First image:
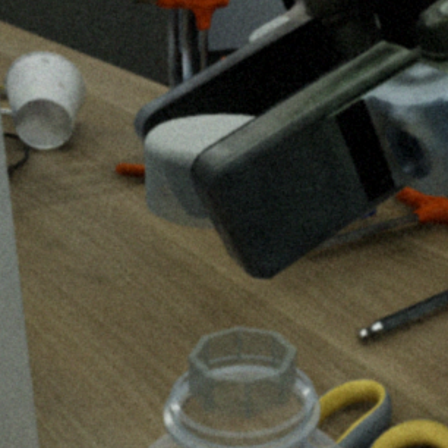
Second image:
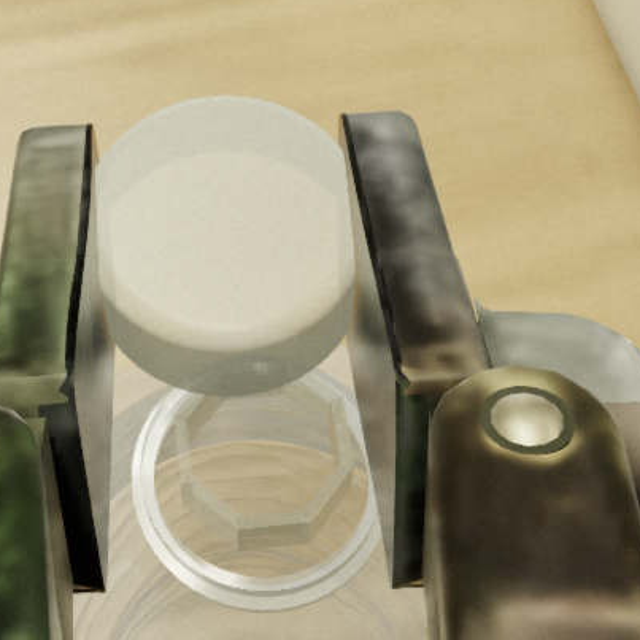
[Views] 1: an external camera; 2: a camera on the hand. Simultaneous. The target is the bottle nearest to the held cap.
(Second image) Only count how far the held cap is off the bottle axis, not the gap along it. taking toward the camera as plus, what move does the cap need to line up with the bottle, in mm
+4.7 mm
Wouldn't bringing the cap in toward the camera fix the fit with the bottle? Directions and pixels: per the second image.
Yes
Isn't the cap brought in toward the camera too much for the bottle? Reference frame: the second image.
No
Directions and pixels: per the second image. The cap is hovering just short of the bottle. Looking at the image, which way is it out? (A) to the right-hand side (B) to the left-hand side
B
